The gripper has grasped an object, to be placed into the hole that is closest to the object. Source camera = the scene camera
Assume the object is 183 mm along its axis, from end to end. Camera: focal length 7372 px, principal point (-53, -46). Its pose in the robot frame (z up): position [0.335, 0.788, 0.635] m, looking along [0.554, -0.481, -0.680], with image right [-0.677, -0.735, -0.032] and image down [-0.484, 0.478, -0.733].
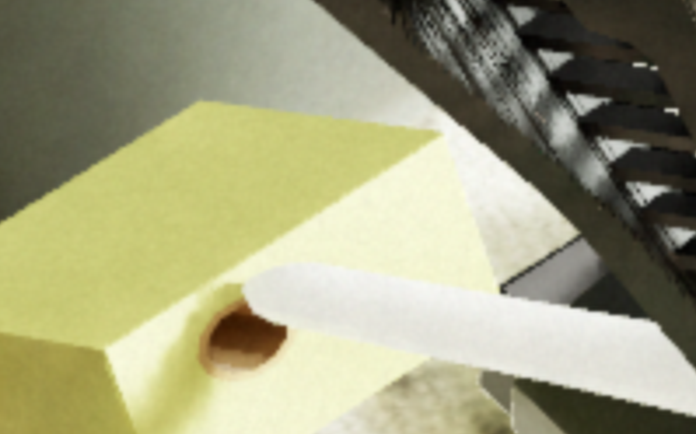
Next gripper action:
Move the object 0.56 cm toward the bottom of the picture and 0.19 cm to the far side. Then push it straight in.
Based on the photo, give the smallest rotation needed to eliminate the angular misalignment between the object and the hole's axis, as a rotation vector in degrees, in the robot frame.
[0, 1, 0]
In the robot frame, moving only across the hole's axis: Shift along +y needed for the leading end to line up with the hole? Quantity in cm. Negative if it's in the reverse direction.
0.19
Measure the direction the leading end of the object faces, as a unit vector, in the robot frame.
[0.88, 0.00, -0.47]
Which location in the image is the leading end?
(257, 286)
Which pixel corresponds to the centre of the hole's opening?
(247, 337)
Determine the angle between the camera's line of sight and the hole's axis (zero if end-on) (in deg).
38°
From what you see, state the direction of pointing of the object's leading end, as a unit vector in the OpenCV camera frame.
[-0.58, -0.08, 0.81]
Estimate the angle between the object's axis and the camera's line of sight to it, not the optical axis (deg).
39°
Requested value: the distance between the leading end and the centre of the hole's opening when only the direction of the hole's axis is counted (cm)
0.26 cm
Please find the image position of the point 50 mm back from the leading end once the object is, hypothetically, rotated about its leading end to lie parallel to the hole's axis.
(560, 334)
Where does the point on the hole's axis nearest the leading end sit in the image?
(262, 340)
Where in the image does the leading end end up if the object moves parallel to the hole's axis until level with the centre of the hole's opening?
(242, 283)
